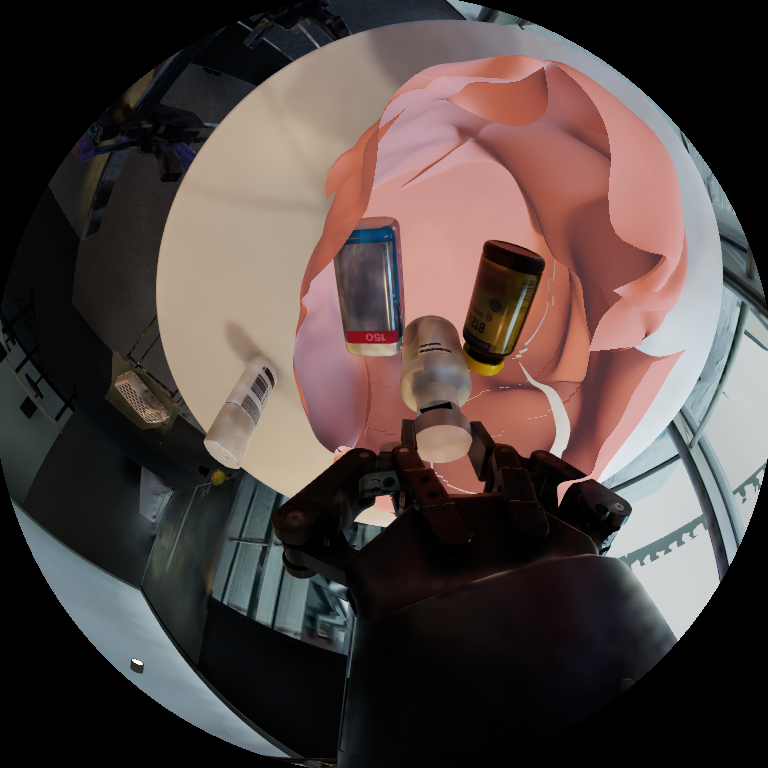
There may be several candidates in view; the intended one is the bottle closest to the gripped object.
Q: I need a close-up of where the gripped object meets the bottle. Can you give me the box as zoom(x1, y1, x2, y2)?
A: zoom(400, 370, 500, 470)
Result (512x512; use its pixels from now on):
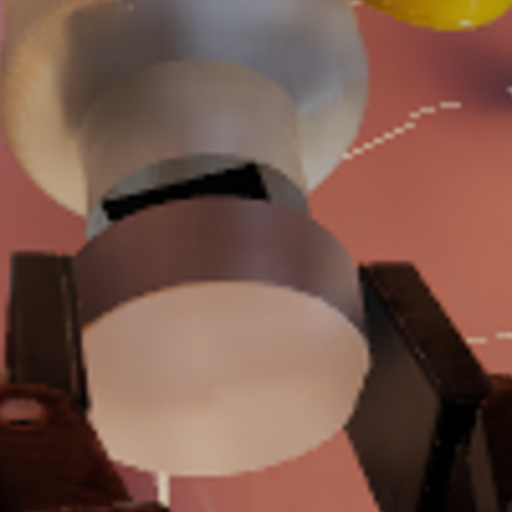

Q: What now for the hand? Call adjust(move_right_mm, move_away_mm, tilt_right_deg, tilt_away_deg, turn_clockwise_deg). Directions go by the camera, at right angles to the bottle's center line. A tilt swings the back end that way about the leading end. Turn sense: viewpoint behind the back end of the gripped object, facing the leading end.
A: adjust(-0.1, 1.9, 1, 4, 0)
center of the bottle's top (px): (199, 232)
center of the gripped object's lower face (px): (207, 306)
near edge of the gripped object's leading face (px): (196, 197)

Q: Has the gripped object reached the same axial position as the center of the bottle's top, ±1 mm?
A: no
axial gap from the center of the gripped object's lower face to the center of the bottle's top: 13.9 mm
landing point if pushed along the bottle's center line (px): (199, 222)
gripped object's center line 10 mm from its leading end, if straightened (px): (213, 371)
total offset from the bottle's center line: 1.9 mm
